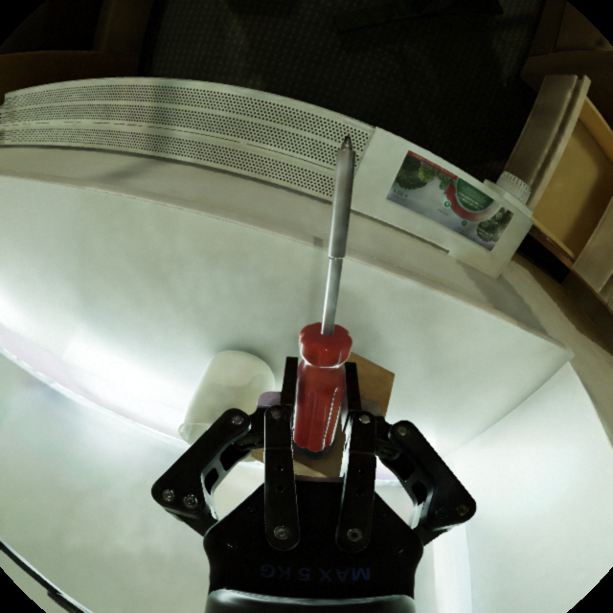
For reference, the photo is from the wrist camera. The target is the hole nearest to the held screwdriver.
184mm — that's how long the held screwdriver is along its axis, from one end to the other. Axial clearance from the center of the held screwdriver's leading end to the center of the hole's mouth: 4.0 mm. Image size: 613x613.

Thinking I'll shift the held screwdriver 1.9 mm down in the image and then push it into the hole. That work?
Not yet. That move goes the wrong way. Swing the held screwdriver's rear end 12 degrees right and 14 degrees down in the image, pivoting on its leading end. Move the held screwdriver 1.9 mm up in the image. Then slide it straight in.
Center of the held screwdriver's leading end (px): [312, 437]
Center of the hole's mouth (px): [311, 436]
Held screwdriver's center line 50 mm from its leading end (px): [320, 386]
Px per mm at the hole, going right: 1.3
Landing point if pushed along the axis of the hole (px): [311, 439]
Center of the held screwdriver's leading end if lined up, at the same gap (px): [313, 434]
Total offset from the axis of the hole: 2.0 mm
